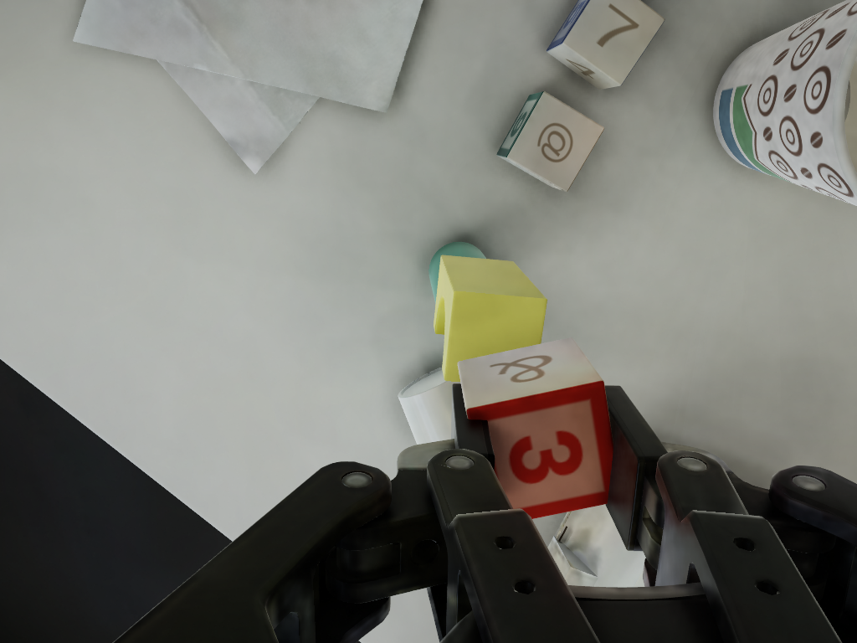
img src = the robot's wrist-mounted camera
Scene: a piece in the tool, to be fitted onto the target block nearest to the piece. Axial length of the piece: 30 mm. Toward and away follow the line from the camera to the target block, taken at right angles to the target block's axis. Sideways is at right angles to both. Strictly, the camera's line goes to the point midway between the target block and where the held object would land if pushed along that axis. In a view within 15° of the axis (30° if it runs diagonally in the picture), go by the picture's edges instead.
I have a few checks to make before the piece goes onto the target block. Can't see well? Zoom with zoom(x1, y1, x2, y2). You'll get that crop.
zoom(360, 230, 600, 470)
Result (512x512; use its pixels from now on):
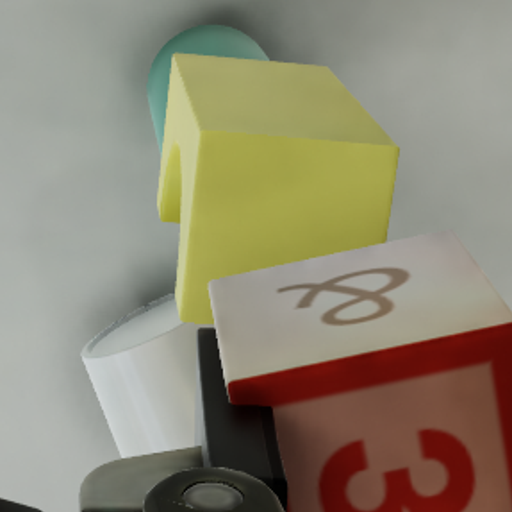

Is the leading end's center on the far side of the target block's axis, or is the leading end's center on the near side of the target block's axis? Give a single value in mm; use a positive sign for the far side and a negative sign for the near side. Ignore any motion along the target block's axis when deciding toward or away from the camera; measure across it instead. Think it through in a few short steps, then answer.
Leading end at [351, 366], target block at [288, 235]
Gap along the axis ≈ 33.0 mm
Pushed straight on, it lands at [309, 278]
Its miss has a component of 47.7 px to the far side
Scale that way ≈ 6.59 px/mm
Offset = 47.7 / 6.59 = 7.2 mm
So: 7.2

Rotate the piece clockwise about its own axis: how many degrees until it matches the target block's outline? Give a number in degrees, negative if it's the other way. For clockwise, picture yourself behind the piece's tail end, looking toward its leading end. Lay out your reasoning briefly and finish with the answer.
Across its leading end, its midline runs from [231, 391] to [472, 341]
Matched to the target block, that would run from [229, 356] to [472, 376]
So it's rolled about 18° counterclockwise
So: 18

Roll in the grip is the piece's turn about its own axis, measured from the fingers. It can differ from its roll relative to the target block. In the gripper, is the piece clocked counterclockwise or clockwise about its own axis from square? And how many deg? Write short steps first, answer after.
Across its leading end, its midline runs from [231, 391] to [472, 341]
Square in the fingers, that would run from [228, 365] to [473, 367]
So it's rolled about 13° counterclockwise
So: Counterclockwise, 13°
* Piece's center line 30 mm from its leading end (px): [397, 484]
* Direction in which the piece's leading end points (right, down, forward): [-0.02, -0.29, 0.96]
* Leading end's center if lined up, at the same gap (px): [327, 316]
